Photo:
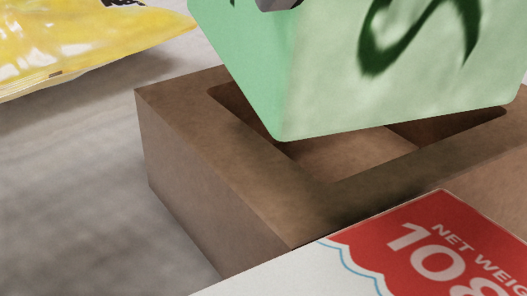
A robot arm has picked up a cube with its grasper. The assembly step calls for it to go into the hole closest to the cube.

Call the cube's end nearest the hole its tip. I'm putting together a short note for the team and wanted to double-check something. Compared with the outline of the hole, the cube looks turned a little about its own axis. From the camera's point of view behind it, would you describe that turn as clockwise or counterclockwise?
Clockwise

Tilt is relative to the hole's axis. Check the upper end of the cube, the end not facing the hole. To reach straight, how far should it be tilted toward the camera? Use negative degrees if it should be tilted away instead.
-6°

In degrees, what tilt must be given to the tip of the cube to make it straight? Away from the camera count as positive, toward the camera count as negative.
-6°

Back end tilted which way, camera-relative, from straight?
Toward the camera.

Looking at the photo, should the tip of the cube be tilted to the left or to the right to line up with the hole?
To the right.

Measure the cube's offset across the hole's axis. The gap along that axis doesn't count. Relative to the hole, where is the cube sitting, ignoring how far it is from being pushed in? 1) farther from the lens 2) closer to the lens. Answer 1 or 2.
2

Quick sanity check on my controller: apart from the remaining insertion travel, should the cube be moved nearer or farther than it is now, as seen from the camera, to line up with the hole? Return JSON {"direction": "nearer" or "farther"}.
{"direction": "farther"}

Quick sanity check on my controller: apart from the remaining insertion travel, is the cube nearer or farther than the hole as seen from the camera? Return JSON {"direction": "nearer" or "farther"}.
{"direction": "nearer"}

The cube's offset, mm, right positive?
-3.5 mm

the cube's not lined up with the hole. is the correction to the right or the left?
to the right
